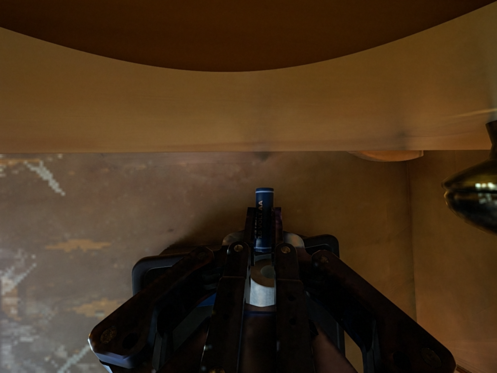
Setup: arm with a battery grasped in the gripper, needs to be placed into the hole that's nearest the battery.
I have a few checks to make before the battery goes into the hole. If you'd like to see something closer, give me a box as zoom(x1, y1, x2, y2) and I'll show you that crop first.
zoom(180, 170, 310, 300)
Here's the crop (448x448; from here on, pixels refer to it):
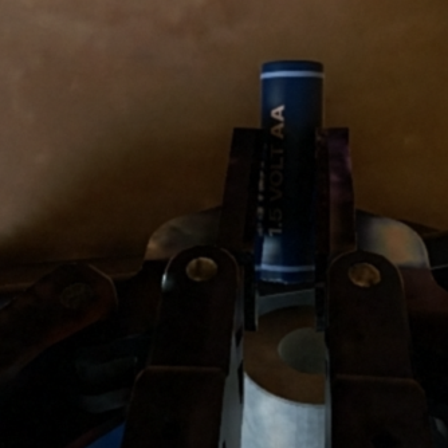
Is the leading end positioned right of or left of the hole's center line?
left
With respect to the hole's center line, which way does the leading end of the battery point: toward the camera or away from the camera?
toward
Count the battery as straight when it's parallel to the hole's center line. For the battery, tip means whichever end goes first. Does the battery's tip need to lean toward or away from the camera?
It needs to lean away from the camera.
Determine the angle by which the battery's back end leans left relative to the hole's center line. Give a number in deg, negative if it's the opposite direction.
1
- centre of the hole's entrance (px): (312, 349)
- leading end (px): (288, 281)
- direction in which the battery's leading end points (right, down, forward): [-0.02, 1.00, -0.08]
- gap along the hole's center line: 17.2 mm
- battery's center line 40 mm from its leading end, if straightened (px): (290, 109)
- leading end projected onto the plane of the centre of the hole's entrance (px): (287, 348)
